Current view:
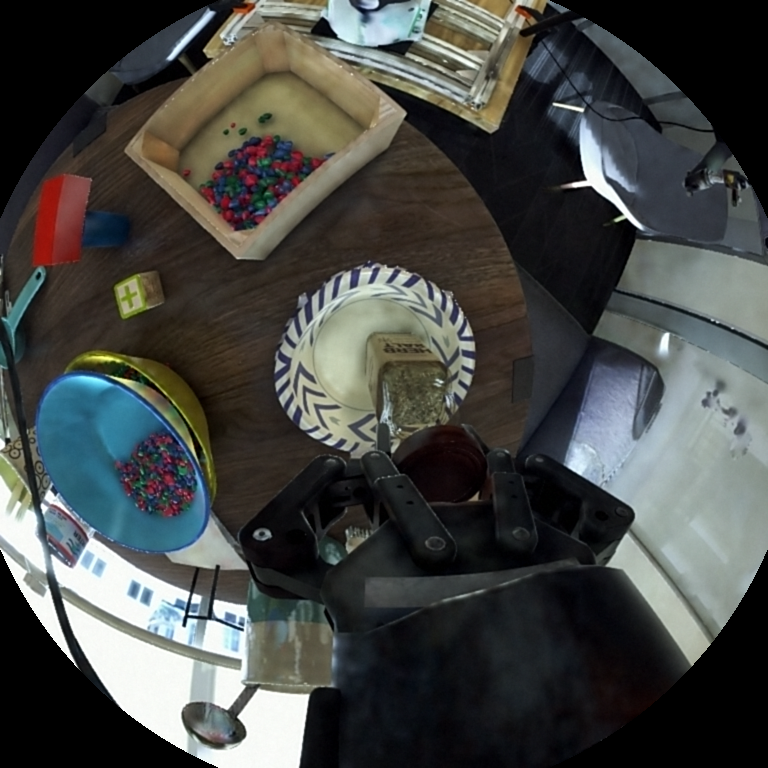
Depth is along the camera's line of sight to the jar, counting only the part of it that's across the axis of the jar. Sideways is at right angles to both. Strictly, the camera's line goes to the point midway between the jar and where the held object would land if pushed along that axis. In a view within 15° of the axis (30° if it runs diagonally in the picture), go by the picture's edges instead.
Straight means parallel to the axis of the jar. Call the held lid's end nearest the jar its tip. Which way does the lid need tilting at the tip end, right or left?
Left
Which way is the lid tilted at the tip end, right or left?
Right
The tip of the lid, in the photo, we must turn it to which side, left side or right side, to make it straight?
left
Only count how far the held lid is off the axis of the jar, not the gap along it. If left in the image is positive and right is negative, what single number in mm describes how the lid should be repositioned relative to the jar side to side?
-5.2 mm
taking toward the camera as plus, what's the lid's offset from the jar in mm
-5.6 mm
